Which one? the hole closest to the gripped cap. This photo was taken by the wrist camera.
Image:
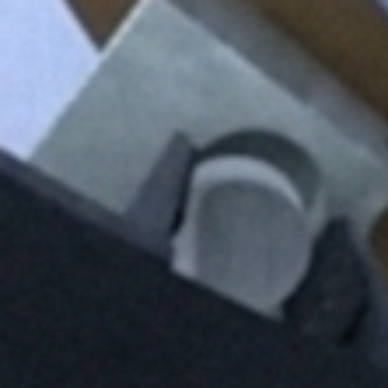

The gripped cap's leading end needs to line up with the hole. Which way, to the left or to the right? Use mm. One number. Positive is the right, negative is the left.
4.4
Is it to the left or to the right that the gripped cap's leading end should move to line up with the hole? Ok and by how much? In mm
4.4 mm right
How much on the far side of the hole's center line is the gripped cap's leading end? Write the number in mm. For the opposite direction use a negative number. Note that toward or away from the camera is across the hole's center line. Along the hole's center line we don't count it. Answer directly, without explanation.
2.9
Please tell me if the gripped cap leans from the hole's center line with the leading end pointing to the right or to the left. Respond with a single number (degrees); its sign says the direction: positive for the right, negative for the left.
1
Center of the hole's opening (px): (252,199)
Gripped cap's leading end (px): (234,222)
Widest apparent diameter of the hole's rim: 147 px
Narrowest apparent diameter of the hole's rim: 136 px
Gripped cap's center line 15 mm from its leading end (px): (233,247)
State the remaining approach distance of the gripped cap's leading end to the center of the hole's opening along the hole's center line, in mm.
Unclear at this size: probably 0 to 21 mm. A closer look would help.
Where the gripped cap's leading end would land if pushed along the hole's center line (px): (234,210)
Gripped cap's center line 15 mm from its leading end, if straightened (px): (234,247)
